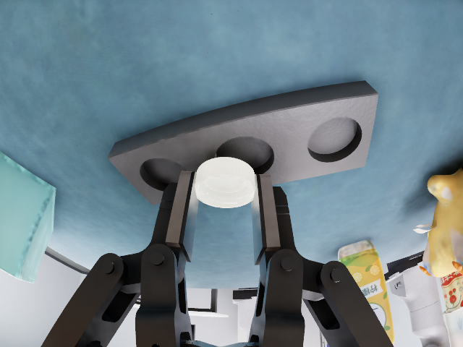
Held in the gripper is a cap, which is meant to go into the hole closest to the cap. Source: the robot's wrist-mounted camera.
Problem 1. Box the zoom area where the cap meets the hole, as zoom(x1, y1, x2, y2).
zoom(150, 90, 310, 250)
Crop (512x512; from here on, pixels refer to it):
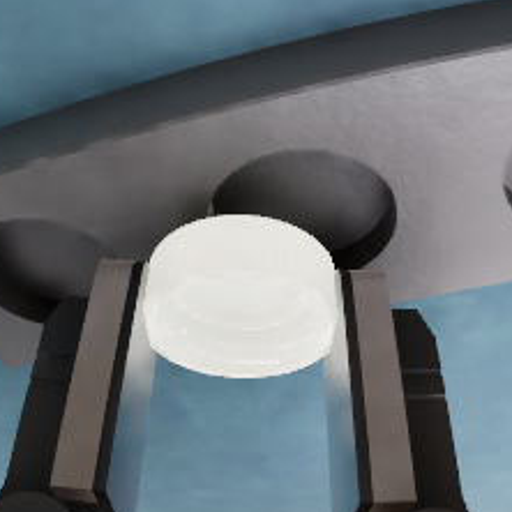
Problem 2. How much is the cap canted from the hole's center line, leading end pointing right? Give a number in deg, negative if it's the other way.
1
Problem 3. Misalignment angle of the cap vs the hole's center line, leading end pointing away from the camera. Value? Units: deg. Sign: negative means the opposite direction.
-4
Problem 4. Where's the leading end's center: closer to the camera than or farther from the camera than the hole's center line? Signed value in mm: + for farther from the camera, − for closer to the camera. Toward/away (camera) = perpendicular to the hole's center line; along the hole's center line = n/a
4
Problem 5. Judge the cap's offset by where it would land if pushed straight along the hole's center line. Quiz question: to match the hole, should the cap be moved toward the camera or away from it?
Toward it
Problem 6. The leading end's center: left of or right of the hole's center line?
left
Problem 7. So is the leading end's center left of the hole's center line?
yes
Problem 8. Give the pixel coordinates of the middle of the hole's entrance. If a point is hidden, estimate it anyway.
(302, 223)
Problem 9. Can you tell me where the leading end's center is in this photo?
(242, 272)
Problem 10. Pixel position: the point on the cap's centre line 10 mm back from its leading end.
(239, 326)
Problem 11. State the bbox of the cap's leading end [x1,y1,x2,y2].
[149, 211, 335, 321]
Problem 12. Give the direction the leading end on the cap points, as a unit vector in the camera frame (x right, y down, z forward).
[0.02, -0.80, 0.60]
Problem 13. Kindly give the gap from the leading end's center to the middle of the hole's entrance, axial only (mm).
6 mm
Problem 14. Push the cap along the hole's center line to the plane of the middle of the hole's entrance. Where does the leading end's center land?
(243, 242)
